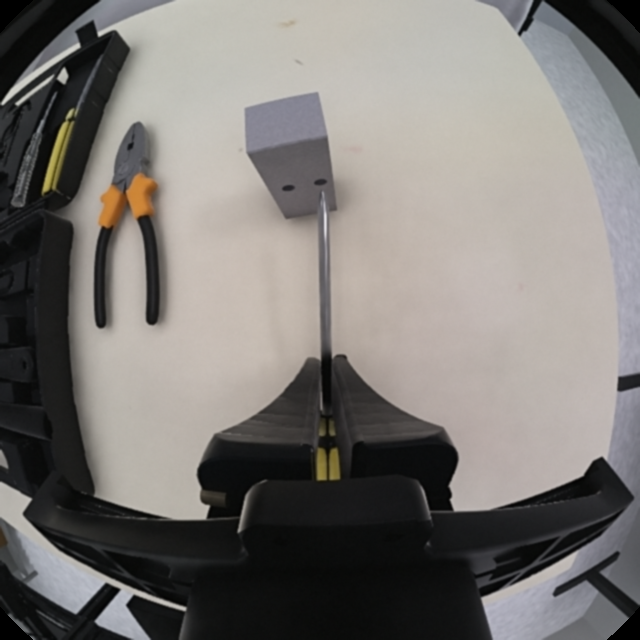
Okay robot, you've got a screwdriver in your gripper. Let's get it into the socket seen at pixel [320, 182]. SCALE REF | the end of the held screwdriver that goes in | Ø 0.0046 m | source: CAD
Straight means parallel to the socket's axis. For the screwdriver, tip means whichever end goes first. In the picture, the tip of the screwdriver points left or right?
right
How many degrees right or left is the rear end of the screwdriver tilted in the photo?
8° left.
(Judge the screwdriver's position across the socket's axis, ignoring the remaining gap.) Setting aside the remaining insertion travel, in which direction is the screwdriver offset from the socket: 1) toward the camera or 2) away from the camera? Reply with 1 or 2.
1
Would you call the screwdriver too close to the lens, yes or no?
Yes
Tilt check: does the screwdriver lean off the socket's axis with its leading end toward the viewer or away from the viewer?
toward
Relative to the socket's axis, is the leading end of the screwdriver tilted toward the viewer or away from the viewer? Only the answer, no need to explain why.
toward
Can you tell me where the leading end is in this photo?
[322, 190]
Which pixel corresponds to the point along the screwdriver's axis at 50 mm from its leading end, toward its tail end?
[325, 312]
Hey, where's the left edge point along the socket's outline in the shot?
[313, 183]
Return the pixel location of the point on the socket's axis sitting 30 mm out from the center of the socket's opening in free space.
[330, 244]
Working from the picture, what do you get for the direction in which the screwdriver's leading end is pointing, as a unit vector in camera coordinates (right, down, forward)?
[-0.02, -0.99, -0.13]
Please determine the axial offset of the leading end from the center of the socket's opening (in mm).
9.3 mm
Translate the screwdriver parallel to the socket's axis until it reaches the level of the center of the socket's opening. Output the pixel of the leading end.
[319, 171]
